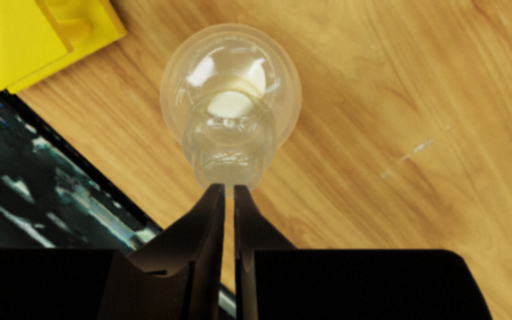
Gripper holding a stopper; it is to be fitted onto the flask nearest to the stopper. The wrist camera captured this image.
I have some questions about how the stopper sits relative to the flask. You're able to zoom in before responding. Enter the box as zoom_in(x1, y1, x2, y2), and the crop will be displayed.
zoom_in(150, 50, 310, 210)
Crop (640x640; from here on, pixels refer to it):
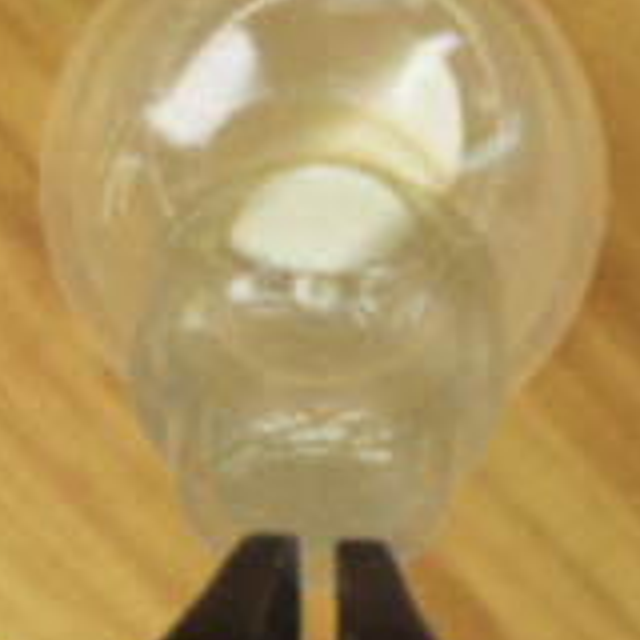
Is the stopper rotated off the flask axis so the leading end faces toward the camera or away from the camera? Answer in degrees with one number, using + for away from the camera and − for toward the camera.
-21
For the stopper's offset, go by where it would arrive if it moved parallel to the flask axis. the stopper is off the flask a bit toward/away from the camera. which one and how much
away, 0.8 mm
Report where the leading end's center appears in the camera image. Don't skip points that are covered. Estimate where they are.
[321, 309]
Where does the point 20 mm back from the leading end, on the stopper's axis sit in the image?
[315, 440]
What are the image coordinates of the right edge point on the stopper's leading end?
[505, 316]
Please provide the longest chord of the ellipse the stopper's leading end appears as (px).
370
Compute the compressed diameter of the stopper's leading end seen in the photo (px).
288
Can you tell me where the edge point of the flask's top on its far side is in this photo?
[321, 384]
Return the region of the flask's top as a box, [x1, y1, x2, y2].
[196, 135, 453, 384]
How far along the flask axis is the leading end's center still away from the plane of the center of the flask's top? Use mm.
15.1 mm
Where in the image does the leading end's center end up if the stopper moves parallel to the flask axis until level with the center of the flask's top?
[322, 269]
